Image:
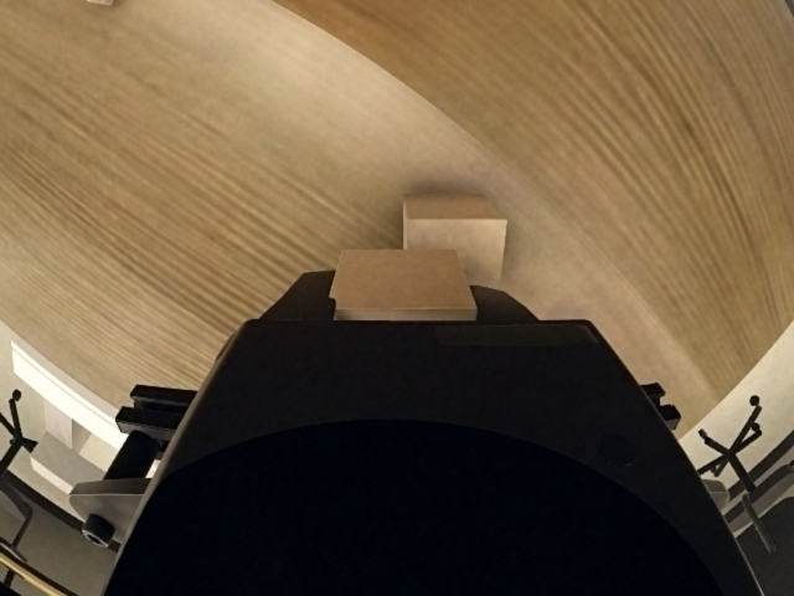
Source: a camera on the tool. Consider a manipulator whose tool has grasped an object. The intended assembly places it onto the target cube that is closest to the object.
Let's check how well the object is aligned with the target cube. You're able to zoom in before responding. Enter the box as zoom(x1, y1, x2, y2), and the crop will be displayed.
zoom(220, 100, 610, 490)
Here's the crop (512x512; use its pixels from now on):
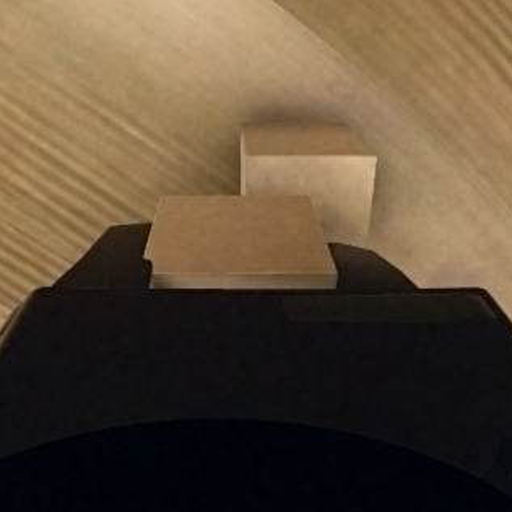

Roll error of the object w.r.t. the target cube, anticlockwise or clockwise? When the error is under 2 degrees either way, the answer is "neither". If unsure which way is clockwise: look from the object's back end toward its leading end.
neither

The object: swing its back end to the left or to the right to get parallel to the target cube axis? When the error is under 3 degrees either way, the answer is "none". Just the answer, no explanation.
none

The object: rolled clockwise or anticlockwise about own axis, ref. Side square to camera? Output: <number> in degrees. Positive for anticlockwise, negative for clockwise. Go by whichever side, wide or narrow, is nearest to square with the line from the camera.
-2

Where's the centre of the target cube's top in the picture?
(309, 216)

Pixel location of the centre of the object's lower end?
(234, 259)

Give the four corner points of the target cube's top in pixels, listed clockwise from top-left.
(244, 155), (378, 155), (364, 270), (245, 273)

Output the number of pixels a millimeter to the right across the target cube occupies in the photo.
4.5

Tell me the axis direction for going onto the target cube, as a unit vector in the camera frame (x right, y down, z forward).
[-0.02, -0.50, 0.87]

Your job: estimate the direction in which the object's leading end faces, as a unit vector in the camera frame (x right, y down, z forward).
[-0.01, -0.50, 0.86]

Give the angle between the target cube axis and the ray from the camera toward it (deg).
27

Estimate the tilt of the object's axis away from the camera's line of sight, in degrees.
30

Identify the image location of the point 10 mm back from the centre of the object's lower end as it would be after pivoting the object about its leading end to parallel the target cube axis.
(236, 286)

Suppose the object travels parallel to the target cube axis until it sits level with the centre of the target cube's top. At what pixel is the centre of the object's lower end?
(233, 233)

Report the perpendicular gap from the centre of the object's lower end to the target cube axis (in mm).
17.4
